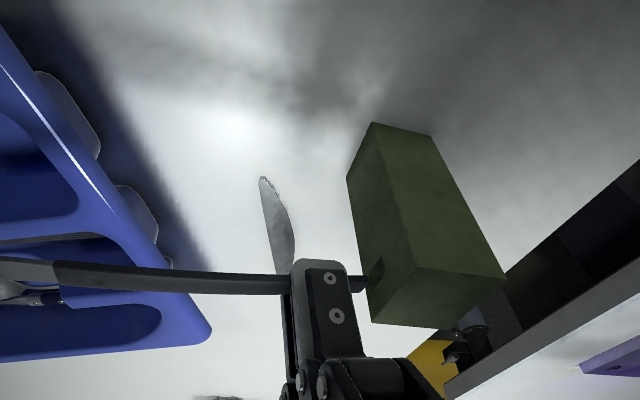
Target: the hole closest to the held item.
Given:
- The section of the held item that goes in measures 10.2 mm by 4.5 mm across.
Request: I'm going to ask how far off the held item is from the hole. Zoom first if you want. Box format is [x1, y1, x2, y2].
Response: [320, 240, 420, 340]
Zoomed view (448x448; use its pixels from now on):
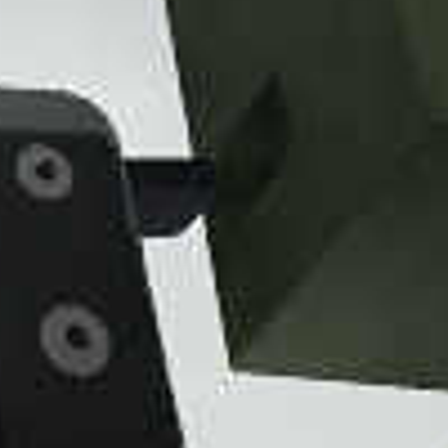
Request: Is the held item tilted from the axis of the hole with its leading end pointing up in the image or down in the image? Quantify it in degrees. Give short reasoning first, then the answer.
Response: Leading end at (203, 200)
10 mm back along its center line: (108, 195)
If it were straight, that would be at (106, 188)
The difference has a component of 6.7 px down in the image
At about 10.88 px/mm, that's 6.7 / 10.88 = 0.6 mm
Its back end leans asin(0.6 / 10) = 3° that way, so its leading end points up in the image
Answer: 3 degrees up
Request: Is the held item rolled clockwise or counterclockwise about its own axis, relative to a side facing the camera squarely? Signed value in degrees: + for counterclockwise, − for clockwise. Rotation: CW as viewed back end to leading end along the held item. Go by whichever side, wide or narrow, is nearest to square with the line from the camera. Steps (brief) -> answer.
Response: Across its leading end, its midline runs from (199, 183) to (207, 217)
Square to the camera, that would run from (203, 180) to (203, 220)
So it's rolled about 32° counterclockwise
Answer: 32
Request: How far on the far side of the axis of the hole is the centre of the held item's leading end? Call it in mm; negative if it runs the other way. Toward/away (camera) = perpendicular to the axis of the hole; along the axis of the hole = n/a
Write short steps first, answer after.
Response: Leading end at (203, 200), hole at (253, 151)
Gap along the axis ≈ 2.3 mm
Pushed straight in, it lands at (225, 202)
Its miss has a component of 23.3 px away from the camera
Scale that way ≈ 4.44 px/mm
Offset = 23.3 / 4.44 = 5.2 mm
Answer: 5.2
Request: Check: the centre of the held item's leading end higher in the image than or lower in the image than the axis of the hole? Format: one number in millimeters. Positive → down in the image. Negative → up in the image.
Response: 5.1
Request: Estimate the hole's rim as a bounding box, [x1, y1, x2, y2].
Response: [219, 73, 290, 221]
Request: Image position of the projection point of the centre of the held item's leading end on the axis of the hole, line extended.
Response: (230, 148)
